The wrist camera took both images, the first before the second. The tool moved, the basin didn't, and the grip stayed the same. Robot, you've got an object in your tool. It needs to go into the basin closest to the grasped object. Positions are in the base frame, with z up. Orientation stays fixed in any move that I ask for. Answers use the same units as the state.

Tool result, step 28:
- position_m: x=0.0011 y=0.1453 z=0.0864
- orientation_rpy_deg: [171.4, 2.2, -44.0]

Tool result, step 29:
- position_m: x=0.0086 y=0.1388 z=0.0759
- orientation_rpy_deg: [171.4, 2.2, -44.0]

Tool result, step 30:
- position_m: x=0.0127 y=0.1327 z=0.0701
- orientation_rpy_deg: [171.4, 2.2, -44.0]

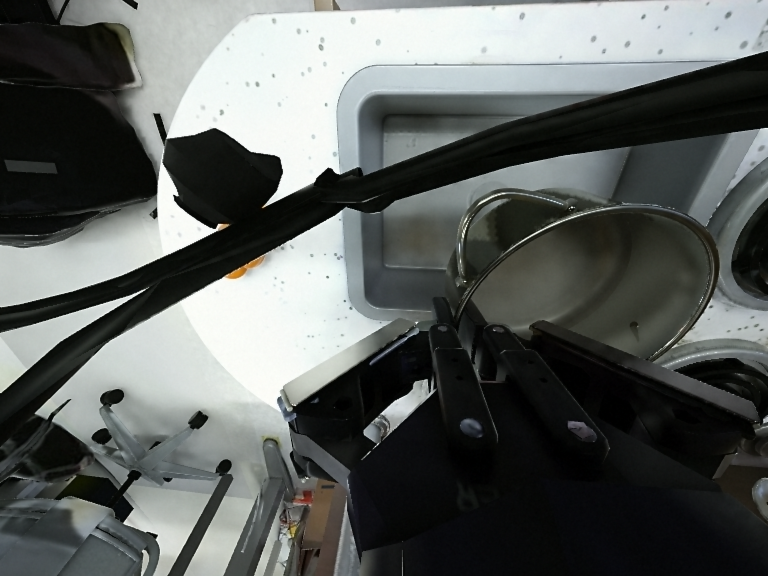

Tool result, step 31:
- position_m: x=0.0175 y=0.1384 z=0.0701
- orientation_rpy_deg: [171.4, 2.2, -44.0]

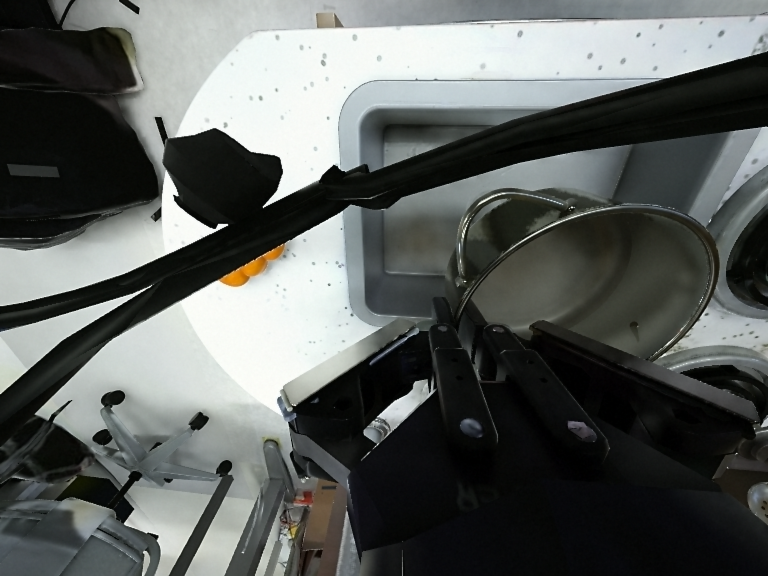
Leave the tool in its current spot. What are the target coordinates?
x=0.0175 y=0.1384 z=0.0701
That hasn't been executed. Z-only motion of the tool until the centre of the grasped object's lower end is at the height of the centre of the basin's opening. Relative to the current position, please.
x=0.0000 y=0.0000 z=-0.0194
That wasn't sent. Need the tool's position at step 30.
x=0.0127 y=0.1327 z=0.0701
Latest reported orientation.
[171.4, 2.2, -44.0]
